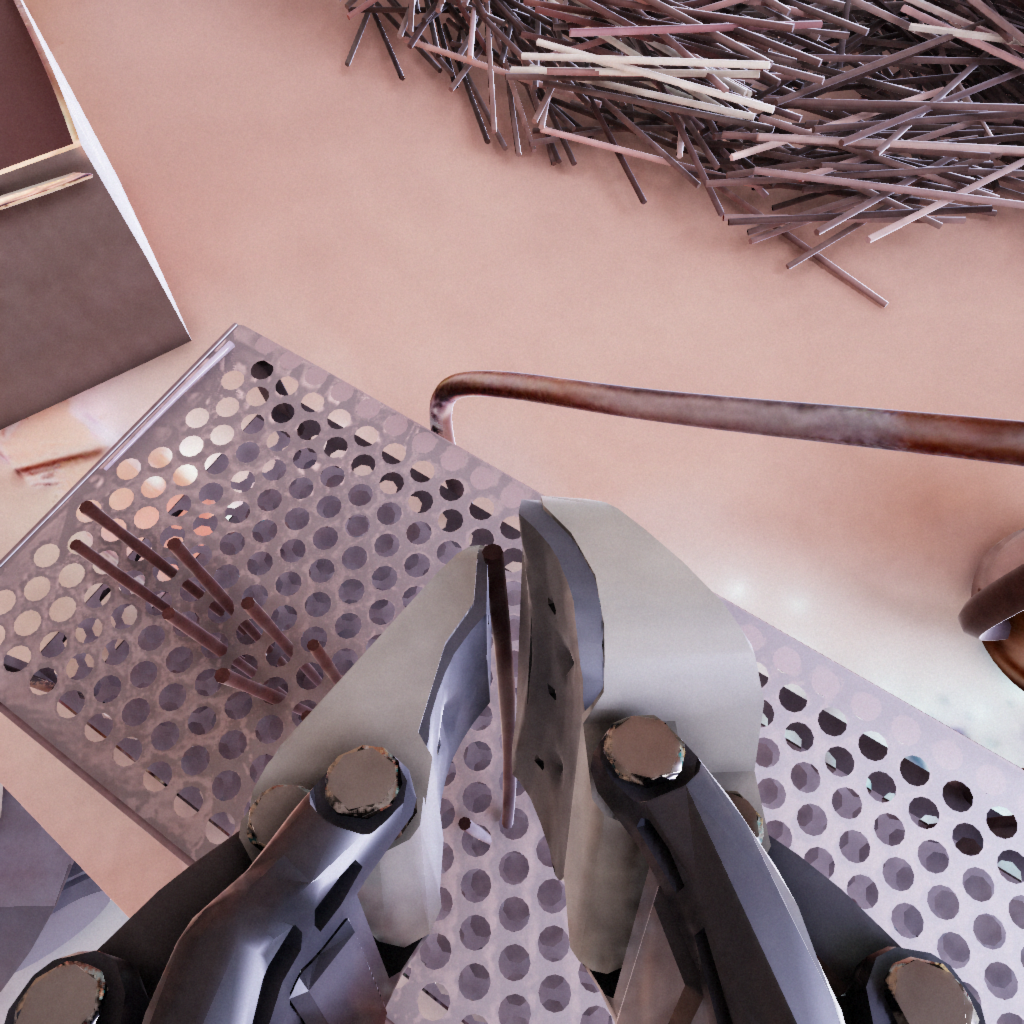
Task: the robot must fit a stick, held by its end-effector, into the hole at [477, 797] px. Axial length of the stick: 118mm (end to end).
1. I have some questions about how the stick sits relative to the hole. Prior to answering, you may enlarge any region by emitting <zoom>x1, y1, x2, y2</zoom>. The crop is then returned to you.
<zoom>410, 740, 570, 900</zoom>
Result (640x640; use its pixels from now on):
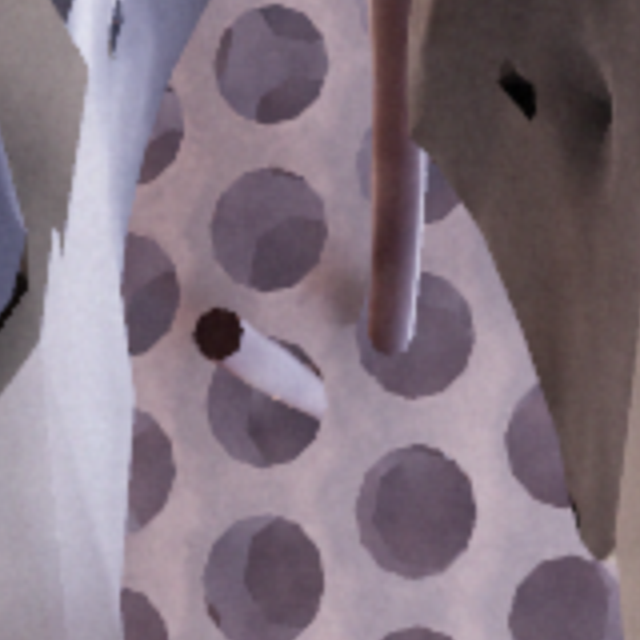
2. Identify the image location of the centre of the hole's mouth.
(268, 229)
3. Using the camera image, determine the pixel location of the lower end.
(390, 334)
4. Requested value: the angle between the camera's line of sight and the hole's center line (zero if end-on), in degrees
6 degrees
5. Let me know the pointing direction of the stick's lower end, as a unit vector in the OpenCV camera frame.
[0.01, 0.65, 0.76]
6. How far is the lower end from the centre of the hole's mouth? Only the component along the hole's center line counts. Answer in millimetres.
Hard to tell from nearly end-on: roughly 0 to 21 mm. A look from the side would settle it.
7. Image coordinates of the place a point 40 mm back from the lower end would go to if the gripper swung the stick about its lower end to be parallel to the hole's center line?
(370, 297)
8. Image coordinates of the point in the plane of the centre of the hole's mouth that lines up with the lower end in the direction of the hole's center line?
(392, 337)
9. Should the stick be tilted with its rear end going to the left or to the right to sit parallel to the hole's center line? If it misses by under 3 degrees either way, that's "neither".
neither
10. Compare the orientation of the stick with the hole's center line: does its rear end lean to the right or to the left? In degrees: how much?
0 degrees
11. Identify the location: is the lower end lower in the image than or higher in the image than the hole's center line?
Lower
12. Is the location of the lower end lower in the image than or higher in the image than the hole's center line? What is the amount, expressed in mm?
Lower, 6.8 mm
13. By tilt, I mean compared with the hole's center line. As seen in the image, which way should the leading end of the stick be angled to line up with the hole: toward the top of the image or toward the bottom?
top
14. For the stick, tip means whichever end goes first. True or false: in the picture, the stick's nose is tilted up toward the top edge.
False
